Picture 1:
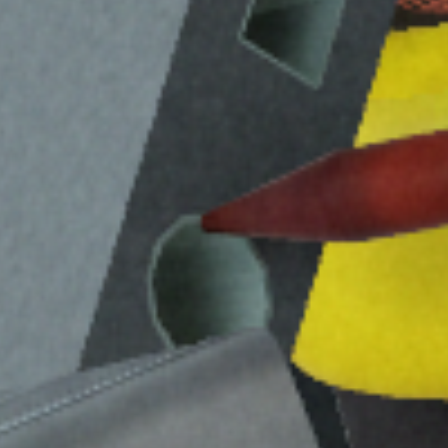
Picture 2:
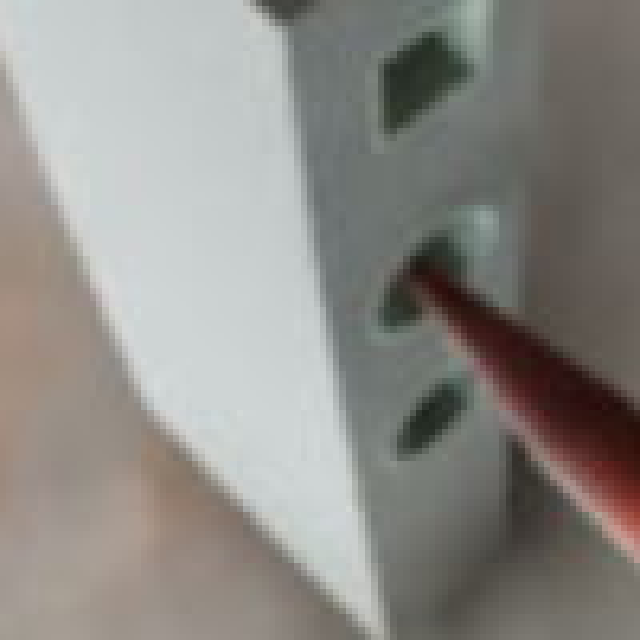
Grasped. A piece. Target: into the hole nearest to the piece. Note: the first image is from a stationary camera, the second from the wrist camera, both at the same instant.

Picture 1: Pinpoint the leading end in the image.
[204, 224]
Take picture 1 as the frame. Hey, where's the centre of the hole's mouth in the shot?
[209, 293]
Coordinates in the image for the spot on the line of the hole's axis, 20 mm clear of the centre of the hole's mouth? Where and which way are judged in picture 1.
[382, 259]
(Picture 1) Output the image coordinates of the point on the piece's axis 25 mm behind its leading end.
[417, 183]
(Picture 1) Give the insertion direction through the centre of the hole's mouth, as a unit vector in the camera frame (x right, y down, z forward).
[-0.66, 0.12, 0.74]
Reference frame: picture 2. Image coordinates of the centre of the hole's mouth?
[433, 272]
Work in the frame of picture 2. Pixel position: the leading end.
[407, 261]
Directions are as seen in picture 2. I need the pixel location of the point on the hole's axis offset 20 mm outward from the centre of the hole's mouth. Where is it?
[632, 456]
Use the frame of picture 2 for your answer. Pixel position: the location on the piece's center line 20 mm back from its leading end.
[612, 457]
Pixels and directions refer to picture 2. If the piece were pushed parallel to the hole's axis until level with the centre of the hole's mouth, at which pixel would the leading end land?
[406, 260]
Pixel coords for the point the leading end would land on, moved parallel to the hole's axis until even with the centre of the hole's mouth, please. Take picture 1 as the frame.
[203, 224]
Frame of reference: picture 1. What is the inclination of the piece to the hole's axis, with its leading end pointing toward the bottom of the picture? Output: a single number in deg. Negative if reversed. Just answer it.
0
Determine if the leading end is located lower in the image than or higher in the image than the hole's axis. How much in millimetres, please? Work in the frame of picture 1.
higher, 5.2 mm
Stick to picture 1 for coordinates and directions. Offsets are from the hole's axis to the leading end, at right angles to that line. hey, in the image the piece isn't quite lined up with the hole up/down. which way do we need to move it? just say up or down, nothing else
down
